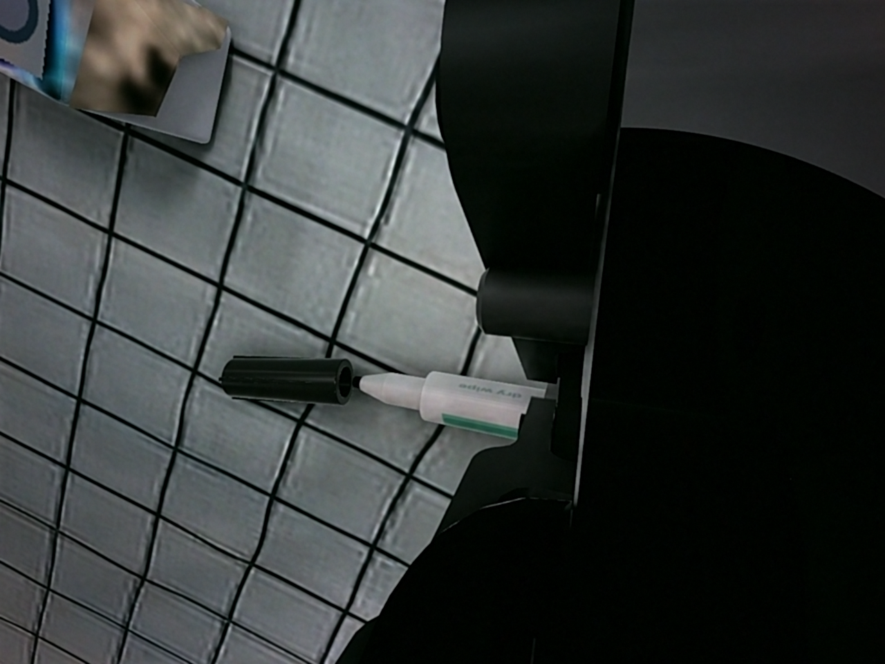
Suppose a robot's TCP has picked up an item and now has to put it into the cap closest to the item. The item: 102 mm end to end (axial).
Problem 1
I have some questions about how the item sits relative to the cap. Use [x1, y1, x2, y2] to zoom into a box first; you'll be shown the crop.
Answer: [310, 310, 460, 460]
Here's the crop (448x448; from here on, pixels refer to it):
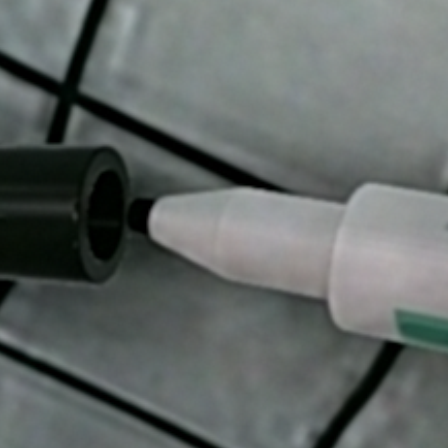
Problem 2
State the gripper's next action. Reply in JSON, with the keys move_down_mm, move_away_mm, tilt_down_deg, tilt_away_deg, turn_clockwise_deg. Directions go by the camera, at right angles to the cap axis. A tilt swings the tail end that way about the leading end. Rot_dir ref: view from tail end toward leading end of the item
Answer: {"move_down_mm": 0.3, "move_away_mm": 0.1, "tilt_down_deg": -7, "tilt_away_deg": 11, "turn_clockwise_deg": 0}
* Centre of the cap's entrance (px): (106, 215)
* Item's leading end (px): (136, 214)
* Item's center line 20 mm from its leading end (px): (295, 244)
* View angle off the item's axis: 59°
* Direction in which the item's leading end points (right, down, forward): [-0.93, -0.12, 0.36]
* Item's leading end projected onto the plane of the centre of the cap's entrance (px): (106, 212)
